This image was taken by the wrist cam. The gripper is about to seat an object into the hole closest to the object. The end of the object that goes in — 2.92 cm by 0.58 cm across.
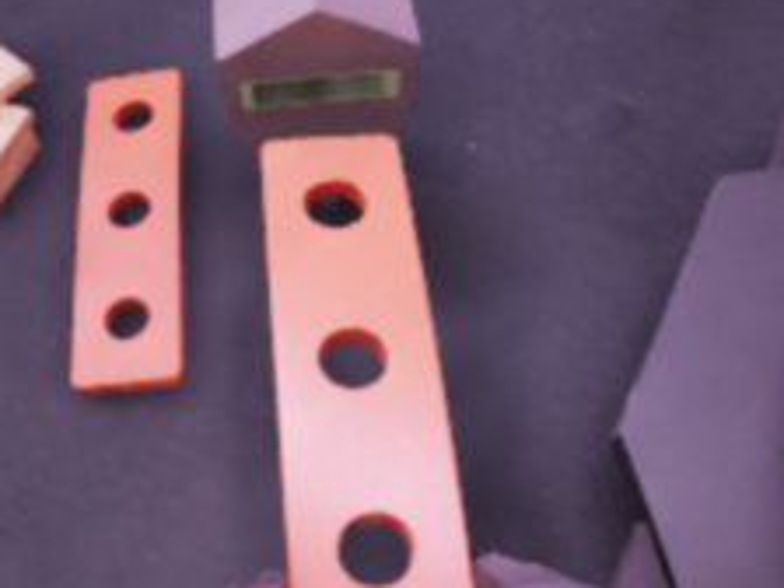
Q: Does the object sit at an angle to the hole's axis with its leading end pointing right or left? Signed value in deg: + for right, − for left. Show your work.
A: Leading end at (328, 145)
50 mm back along its center line: (352, 343)
If it were straight, that would be at (353, 350)
The difference has a component of 0.1 px left
At about 5.34 px/mm, that's 0.1 / 5.34 = 0.0 mm
Its rear end leans asin(0.0 / 50) = 0° that way
So: 0

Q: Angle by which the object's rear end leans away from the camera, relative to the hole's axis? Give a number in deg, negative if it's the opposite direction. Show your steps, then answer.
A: Leading end at (328, 145)
50 mm back along its center line: (352, 343)
If it were straight, that would be at (353, 350)
The difference has a component of 6.9 px toward the camera
At about 2.25 px/mm, that's 6.9 / 2.25 = 3.1 mm
Its rear end leans asin(3.1 / 50) = 4° that way, so its leading end points away from the camera
So: -4

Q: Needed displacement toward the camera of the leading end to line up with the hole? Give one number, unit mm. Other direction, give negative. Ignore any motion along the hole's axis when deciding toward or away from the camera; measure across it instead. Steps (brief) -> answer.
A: Leading end at (328, 145), hole at (321, 88)
Gap along the axis ≈ 20.8 mm
Pushed straight in, it lands at (319, 77)
Its miss has a component of 11.6 px toward the camera
Scale that way ≈ 2.85 px/mm
Offset = 11.6 / 2.85 = 4.1 mm
So: -4.1
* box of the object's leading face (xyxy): [262, 133, 393, 158]
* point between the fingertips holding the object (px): (378, 571)
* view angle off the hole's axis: 47°
